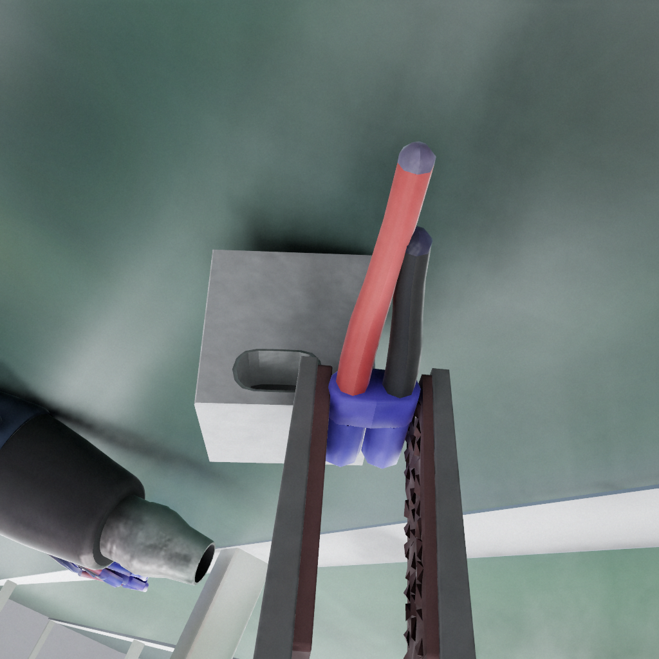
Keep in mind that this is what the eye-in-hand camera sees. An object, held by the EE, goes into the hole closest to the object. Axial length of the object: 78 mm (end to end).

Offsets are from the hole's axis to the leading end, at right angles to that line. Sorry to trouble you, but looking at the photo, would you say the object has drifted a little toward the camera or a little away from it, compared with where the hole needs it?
toward
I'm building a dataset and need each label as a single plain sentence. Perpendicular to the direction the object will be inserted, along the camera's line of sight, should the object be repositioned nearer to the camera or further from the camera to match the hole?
It should be repositioned further from the camera.
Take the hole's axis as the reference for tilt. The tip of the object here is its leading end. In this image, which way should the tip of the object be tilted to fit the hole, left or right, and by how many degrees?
Right, 2 degrees
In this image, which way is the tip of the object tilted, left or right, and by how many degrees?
Left, 2 degrees
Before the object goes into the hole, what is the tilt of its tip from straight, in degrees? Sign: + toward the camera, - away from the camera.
+12°
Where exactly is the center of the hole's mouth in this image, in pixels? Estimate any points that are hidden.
(277, 370)
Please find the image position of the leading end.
(360, 452)
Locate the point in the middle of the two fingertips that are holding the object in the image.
(369, 391)
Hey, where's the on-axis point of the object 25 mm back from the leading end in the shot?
(376, 382)
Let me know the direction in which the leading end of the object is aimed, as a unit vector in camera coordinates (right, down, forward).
[-0.09, 0.68, 0.73]
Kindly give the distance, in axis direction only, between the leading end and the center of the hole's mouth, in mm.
1.6
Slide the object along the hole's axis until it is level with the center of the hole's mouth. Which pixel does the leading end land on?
(359, 454)
